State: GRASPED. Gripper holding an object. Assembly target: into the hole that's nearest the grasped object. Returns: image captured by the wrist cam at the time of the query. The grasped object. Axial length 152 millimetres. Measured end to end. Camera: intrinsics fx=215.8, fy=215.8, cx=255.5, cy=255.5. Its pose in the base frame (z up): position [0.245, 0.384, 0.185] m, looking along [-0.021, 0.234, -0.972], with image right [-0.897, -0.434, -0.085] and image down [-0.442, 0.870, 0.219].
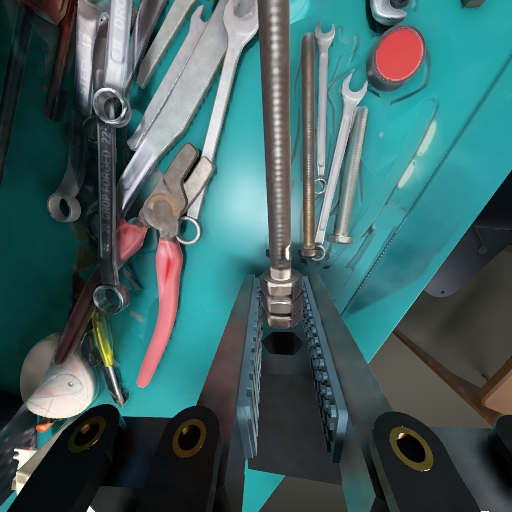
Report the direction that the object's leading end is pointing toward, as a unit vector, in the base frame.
[-0.48, 0.86, -0.19]
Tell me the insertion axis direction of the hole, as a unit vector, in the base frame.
[-0.48, 0.88, 0.00]
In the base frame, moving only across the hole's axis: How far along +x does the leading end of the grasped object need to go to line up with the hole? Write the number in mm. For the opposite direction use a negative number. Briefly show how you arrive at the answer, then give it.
Move right ≈ -0.1 mm, along [-0.88, -0.48, 0.02]
Move farther from the camera ≈ 0.0 mm, along [-0.02, -0.01, -1.00]
x: -0.1 × -0.88 + 0.0 × -0.02 = 0.1 mm
Final answer: 0.1
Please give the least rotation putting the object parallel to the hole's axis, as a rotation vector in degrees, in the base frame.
[10, 5, 0]
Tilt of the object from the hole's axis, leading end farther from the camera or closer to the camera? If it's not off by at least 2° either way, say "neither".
Farther
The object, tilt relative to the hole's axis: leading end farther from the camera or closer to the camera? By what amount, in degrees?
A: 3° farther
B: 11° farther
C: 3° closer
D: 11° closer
B
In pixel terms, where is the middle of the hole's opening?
(282, 342)
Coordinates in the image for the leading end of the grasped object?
(282, 317)
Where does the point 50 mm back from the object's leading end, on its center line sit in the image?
(279, 213)
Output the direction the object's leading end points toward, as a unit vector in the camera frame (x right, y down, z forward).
[0.07, 0.91, 0.40]
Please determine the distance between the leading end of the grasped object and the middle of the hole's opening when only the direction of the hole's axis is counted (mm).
13.6 mm
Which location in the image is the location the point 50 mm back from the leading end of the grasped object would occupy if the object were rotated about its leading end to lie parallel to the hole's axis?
(279, 210)
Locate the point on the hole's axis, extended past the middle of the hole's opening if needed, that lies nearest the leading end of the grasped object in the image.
(281, 317)
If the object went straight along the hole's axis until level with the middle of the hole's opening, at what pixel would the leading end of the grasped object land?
(282, 342)
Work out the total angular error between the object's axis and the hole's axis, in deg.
11°
